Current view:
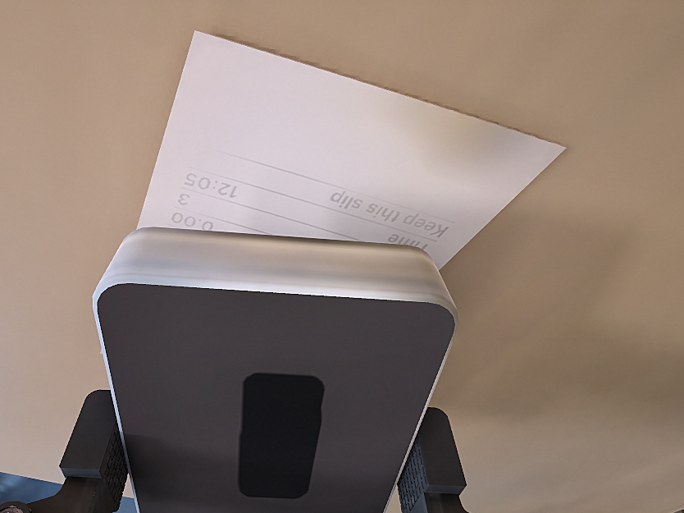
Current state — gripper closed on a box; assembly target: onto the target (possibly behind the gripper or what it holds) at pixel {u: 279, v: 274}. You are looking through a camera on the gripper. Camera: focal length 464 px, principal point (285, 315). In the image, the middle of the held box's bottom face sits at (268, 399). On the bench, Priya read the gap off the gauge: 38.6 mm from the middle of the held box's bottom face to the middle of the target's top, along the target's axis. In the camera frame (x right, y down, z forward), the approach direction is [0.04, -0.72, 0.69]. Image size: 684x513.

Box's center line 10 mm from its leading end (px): (267, 433)
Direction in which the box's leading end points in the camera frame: [0.00, -0.61, 0.79]
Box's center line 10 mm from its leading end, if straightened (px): (265, 437)
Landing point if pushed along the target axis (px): (276, 289)
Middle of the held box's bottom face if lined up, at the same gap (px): (271, 385)
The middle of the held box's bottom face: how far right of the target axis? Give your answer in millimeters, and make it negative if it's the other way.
-0.6
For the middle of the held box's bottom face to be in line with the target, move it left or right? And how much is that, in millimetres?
0.6 mm right
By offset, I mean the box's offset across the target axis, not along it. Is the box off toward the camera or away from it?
away
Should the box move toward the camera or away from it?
toward
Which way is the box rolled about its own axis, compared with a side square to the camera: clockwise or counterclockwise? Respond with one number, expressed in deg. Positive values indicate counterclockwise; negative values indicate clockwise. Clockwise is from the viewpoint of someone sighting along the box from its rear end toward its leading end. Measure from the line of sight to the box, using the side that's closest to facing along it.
-2
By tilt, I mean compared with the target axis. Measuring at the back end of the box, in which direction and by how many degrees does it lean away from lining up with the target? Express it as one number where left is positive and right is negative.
-2°
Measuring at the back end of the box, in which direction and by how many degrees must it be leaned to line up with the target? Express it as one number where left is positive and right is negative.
+2°
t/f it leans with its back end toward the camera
true
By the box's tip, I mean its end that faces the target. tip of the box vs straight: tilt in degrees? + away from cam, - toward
+9°
